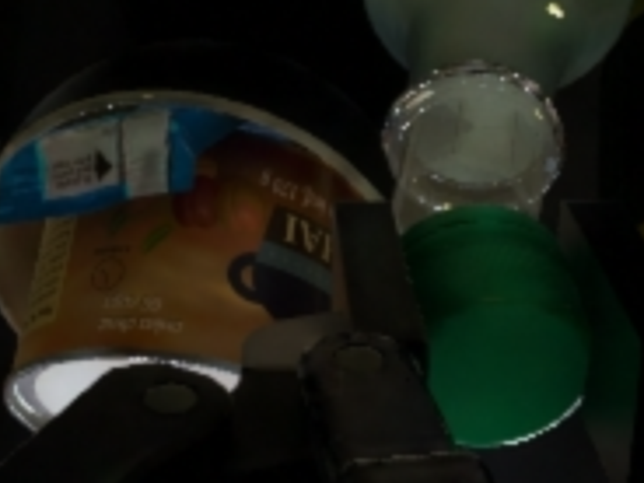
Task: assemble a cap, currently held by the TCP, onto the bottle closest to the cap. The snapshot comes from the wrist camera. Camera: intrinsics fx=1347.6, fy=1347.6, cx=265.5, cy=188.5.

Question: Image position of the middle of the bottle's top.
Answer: [463, 214]
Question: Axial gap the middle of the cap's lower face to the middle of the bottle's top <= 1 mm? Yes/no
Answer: No
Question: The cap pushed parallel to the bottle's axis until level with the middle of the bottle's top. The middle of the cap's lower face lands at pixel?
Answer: [478, 215]
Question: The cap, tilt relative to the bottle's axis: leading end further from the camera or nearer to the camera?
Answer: Further
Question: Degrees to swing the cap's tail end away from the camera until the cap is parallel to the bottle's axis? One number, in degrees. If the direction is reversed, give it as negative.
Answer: 4
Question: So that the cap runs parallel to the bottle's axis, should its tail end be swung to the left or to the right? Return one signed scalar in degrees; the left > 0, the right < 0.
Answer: 13
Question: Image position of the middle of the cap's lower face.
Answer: [470, 282]
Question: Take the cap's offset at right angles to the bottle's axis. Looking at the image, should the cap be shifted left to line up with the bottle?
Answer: Yes
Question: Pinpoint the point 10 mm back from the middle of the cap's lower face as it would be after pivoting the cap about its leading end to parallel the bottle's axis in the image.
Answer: [463, 334]
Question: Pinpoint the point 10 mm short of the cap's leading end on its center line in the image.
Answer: [482, 331]
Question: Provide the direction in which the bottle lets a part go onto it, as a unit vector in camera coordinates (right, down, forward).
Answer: [0.20, -0.60, 0.77]
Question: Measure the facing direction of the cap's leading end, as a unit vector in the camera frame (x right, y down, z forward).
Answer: [-0.03, -0.56, 0.83]
